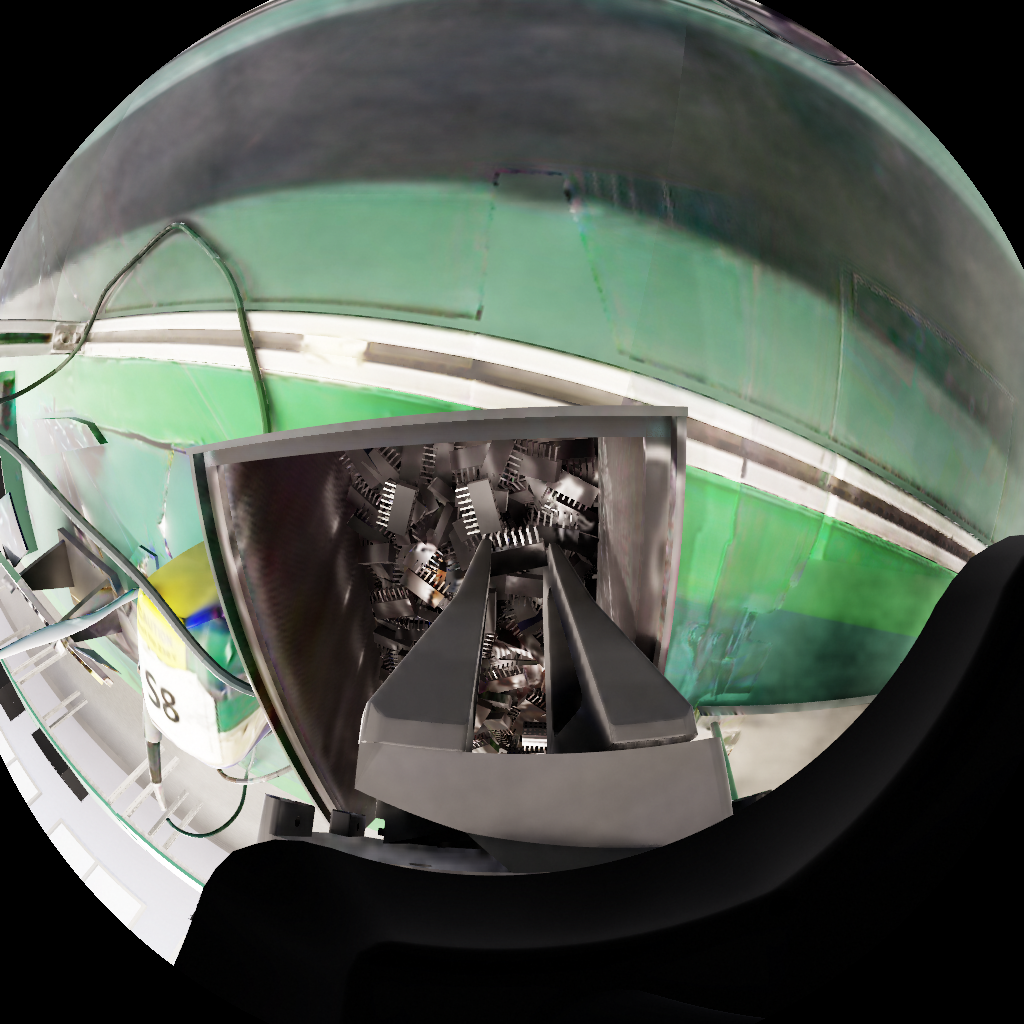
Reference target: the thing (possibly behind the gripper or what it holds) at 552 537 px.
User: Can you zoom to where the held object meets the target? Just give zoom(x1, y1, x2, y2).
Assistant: zoom(400, 430, 600, 630)
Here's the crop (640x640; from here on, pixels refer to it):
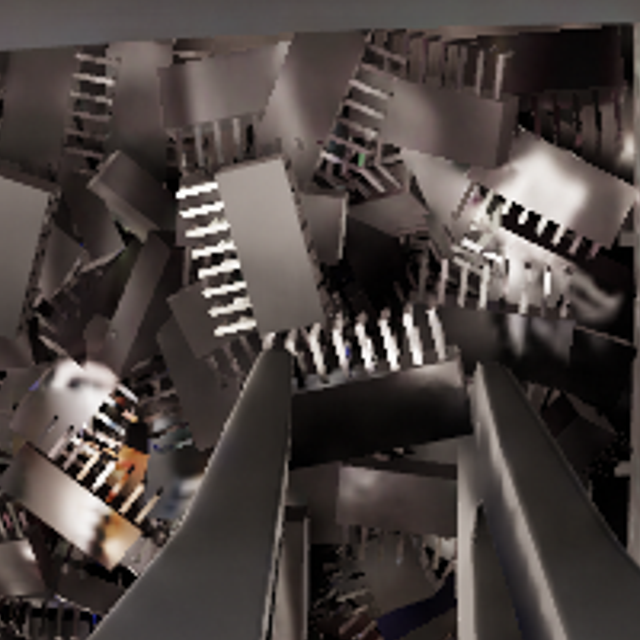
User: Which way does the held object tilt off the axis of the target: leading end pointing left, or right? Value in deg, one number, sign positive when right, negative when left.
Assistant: -1
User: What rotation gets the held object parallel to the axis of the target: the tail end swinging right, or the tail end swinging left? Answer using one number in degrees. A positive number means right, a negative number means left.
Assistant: -1
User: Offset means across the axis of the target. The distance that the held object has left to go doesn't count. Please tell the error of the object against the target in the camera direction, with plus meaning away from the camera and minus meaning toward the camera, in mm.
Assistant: -0.9 mm
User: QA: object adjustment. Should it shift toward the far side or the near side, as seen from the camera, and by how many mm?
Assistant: Far side, 0.9 mm
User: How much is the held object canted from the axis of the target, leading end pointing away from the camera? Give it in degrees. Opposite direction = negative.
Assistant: -1
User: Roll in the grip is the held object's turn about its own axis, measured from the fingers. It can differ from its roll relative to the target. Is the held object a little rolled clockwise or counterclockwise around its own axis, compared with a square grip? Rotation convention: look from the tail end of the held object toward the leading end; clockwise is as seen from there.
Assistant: counterclockwise
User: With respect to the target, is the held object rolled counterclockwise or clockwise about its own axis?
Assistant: counterclockwise
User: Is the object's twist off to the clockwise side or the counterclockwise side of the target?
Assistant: counterclockwise
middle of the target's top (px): [487, 344]
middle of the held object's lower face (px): [367, 376]
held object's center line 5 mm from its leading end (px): [363, 393]
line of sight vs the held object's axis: 21°
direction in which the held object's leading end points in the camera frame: [0.09, -0.27, 0.96]
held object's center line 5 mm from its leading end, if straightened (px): [362, 392]
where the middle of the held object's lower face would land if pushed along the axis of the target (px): [381, 323]
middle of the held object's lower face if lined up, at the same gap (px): [487, 400]
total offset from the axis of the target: 0.0133 m
